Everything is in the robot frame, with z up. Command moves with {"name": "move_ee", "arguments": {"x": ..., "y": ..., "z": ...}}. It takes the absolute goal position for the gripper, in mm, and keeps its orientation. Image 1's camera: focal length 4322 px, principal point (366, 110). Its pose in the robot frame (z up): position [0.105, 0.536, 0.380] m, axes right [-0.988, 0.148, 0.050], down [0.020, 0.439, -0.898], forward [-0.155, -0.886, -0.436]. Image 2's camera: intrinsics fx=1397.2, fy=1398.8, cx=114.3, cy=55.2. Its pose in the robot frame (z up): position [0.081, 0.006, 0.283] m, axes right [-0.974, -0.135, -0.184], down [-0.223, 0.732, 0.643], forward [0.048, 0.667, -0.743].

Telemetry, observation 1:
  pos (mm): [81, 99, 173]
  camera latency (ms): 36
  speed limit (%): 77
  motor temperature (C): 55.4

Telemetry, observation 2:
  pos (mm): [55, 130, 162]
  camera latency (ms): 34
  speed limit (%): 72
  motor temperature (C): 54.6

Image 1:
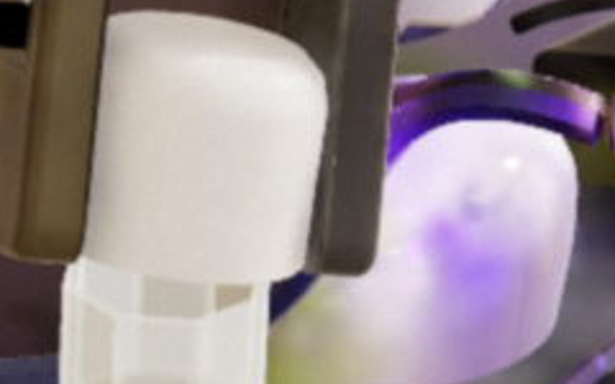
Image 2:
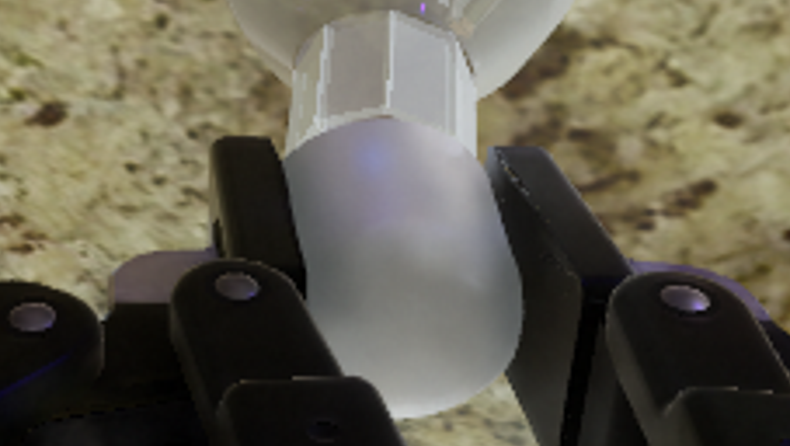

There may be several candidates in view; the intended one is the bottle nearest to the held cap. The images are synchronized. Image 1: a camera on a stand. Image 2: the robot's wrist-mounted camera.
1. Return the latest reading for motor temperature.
54.6 C
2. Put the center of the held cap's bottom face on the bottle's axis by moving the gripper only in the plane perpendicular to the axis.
{"name": "move_ee", "arguments": {"x": 55, "y": 128, "z": 162}}
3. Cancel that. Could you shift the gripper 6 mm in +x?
{"name": "move_ee", "arguments": {"x": 61, "y": 130, "z": 162}}
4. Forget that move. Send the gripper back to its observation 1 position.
{"name": "move_ee", "arguments": {"x": 81, "y": 99, "z": 173}}
